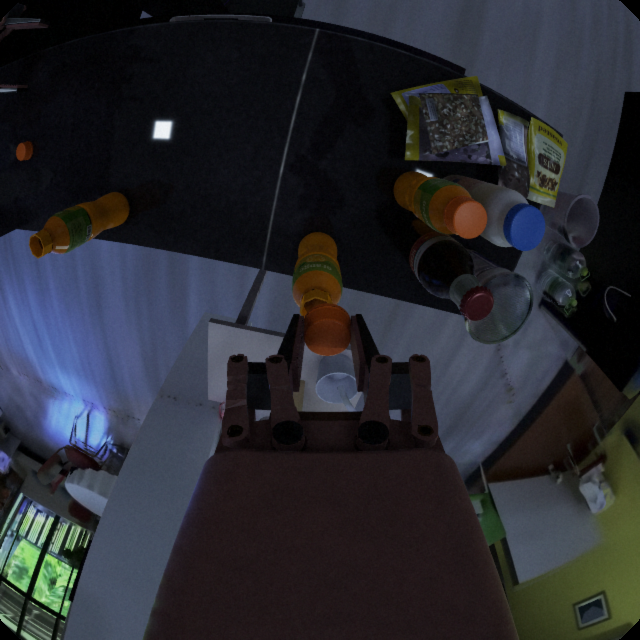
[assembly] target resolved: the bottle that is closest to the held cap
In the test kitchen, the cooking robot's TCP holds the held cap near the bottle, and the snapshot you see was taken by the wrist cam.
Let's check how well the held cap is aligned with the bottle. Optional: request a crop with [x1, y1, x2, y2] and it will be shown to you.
[290, 230, 410, 350]
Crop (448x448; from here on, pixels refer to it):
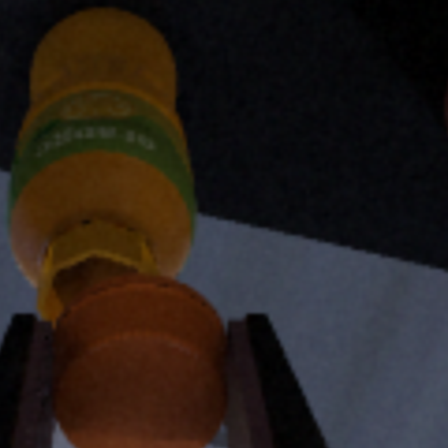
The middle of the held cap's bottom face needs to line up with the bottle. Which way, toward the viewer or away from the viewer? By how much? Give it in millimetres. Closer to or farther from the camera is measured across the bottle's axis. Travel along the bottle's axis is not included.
11 mm away
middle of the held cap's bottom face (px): (139, 348)
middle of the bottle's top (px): (98, 304)
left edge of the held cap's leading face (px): (50, 349)
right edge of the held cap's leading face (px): (227, 348)
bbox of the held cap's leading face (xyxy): [50, 273, 226, 417]
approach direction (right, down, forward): [0.00, -0.52, 0.85]
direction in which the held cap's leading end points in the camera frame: [0.00, -0.57, 0.82]
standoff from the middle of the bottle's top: 35 mm
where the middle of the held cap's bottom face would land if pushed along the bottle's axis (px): (135, 259)
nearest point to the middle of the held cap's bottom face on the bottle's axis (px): (96, 397)
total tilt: 3°
